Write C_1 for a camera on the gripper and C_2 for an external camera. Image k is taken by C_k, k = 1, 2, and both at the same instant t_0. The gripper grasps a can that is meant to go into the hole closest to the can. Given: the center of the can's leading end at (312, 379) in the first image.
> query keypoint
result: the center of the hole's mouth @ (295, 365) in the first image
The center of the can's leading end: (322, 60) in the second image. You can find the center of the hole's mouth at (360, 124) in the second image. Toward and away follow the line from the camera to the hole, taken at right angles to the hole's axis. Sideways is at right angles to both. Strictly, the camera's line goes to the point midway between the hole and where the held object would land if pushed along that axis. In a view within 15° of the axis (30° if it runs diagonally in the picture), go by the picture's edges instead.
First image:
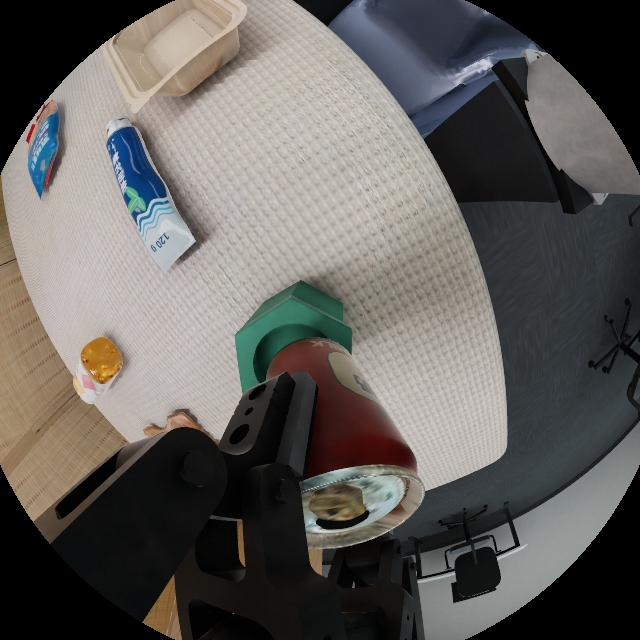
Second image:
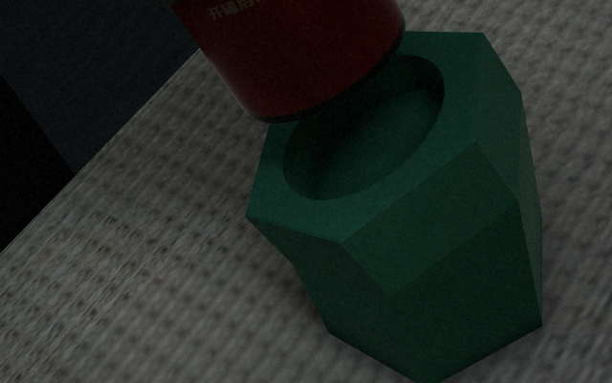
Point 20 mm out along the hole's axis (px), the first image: (295, 377)
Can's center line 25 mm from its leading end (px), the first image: (318, 404)
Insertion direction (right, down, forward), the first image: [-0.12, -0.17, 0.98]
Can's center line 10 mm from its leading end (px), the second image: (305, 33)
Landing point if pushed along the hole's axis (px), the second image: (357, 105)
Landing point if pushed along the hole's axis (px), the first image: (309, 367)
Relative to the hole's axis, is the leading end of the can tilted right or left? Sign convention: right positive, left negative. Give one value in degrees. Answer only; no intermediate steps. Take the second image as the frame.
-6
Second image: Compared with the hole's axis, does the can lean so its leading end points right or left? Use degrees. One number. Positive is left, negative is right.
6
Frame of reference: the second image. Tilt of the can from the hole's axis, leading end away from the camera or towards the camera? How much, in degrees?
1° towards
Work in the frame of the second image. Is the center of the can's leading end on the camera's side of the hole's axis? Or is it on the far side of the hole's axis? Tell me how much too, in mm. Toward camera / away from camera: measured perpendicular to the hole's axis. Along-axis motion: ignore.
9.2 mm to the far side
